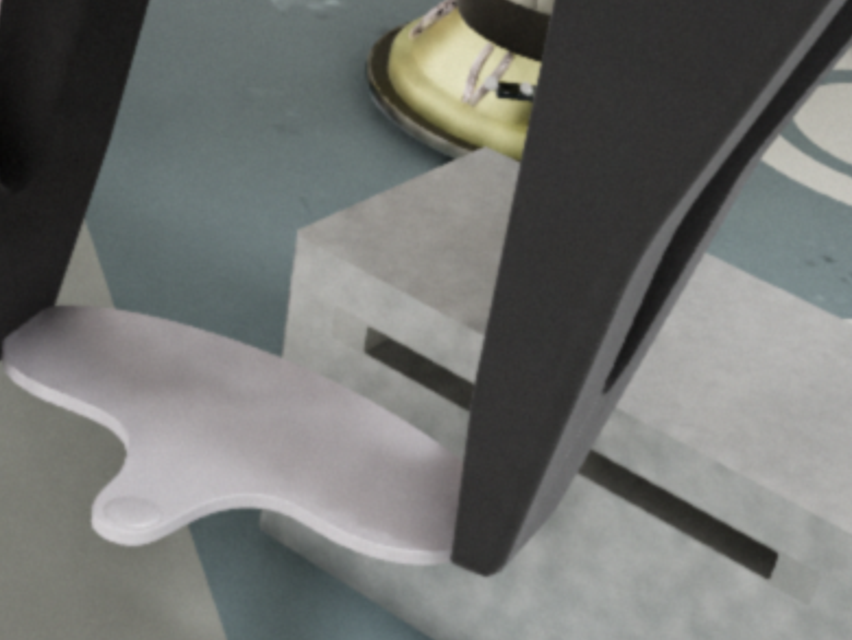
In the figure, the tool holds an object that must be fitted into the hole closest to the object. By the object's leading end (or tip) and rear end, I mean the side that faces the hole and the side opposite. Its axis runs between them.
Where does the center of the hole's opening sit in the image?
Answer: (558, 446)
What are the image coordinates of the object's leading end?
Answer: (310, 376)
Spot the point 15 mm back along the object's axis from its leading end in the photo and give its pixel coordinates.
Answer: (206, 456)
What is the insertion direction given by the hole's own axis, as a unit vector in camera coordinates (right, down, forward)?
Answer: [0.62, -0.41, 0.67]
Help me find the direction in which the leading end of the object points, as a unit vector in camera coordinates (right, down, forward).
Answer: [0.50, -0.48, 0.72]
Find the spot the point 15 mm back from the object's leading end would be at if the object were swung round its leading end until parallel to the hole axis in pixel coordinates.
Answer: (183, 443)
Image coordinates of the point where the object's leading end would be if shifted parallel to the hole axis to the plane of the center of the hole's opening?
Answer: (457, 298)
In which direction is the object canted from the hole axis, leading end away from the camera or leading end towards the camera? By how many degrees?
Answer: 5° away
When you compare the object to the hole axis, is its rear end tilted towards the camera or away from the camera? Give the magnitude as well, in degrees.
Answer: 5° towards
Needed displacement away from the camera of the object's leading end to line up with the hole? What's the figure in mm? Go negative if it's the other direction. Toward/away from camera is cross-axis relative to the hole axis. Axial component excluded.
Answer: -1.5
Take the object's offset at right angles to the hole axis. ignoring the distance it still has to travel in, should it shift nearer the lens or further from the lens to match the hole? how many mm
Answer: nearer the lens, 1.5 mm
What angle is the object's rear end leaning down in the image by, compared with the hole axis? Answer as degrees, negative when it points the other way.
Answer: +7
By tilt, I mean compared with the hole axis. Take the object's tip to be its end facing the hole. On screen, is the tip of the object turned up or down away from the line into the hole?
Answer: up
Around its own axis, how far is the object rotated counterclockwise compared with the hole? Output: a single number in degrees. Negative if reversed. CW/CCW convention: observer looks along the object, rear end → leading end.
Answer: 0
